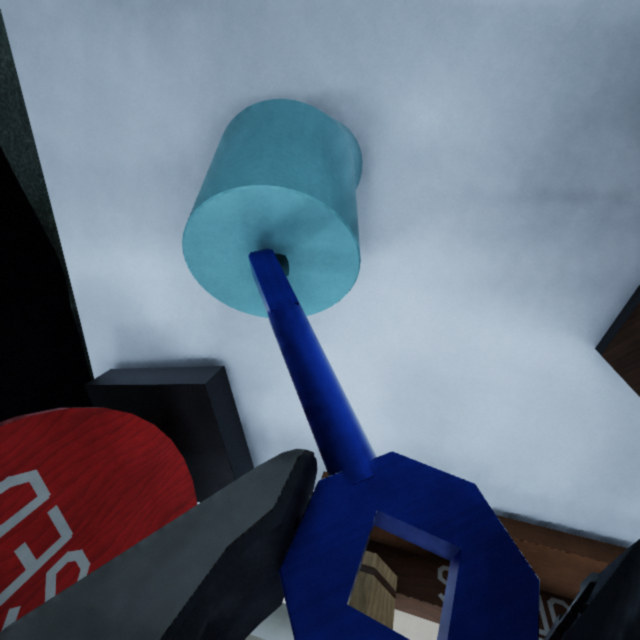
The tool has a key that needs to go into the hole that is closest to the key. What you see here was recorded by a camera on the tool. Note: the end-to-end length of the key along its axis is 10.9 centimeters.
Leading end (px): (260, 257)
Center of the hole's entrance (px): (272, 266)
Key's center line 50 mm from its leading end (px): (310, 371)
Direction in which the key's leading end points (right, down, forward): [-0.35, -0.64, 0.68]
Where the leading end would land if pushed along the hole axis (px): (261, 253)
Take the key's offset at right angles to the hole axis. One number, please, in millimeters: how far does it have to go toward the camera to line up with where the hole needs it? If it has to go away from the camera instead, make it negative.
-5 mm
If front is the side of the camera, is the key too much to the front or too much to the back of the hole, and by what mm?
Too much to the front, 5 mm.
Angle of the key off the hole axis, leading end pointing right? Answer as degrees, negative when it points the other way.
-18.9
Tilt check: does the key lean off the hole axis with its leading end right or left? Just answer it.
Left
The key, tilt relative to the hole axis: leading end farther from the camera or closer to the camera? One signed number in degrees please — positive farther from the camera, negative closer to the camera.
13.8
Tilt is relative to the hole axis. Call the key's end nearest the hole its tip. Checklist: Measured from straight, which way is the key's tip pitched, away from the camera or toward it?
The tip is pitched 13.8° away from the camera.
